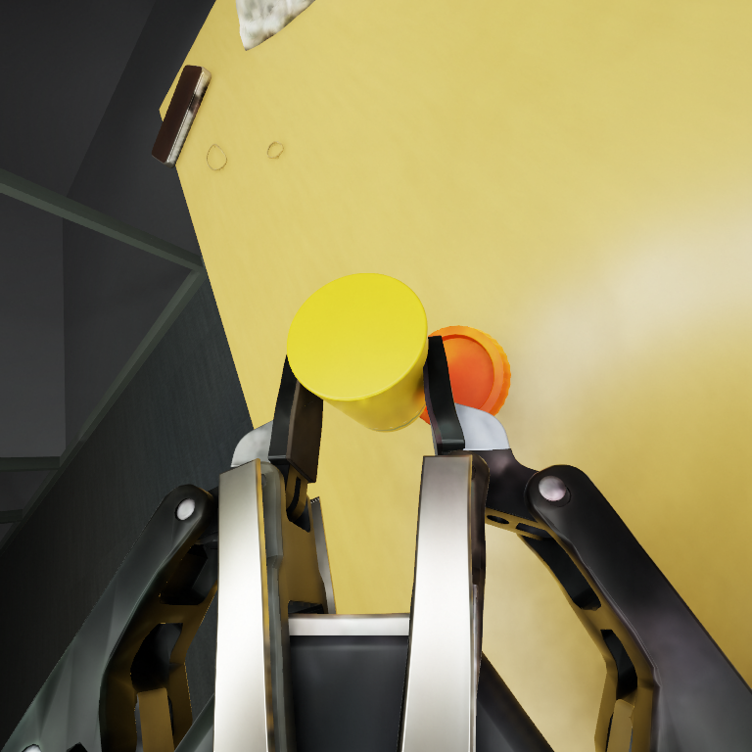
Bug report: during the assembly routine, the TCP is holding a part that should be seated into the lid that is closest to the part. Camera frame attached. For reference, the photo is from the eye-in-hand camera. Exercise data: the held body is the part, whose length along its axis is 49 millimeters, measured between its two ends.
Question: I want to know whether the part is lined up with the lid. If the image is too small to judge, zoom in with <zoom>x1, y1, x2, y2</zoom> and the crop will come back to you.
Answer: <zoom>240, 250, 620, 630</zoom>
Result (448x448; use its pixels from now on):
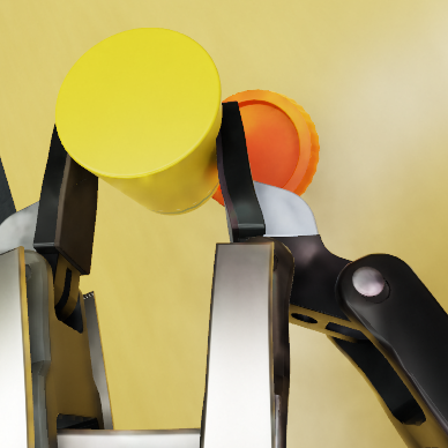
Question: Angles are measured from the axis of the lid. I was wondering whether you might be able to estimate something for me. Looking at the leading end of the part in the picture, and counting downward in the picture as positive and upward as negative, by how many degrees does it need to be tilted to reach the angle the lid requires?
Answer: -19°
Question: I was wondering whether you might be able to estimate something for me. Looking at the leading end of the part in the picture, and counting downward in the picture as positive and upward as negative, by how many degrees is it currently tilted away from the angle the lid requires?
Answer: +19°
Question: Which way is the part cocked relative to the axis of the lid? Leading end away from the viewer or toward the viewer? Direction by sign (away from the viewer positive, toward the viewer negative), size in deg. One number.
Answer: +17
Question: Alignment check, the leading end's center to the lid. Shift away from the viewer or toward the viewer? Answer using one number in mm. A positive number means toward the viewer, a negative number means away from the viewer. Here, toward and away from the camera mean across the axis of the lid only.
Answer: +11.4
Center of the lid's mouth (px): (247,149)
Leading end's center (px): (174,167)
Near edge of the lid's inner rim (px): (296,162)
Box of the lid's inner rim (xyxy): [203, 100, 298, 200]
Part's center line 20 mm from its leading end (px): (161,144)
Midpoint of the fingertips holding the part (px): (152,128)
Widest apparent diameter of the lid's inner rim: 102 px
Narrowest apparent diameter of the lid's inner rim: 93 px
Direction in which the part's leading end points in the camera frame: [0.23, 0.39, 0.89]
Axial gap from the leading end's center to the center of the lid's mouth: 28.1 mm
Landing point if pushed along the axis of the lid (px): (212,175)
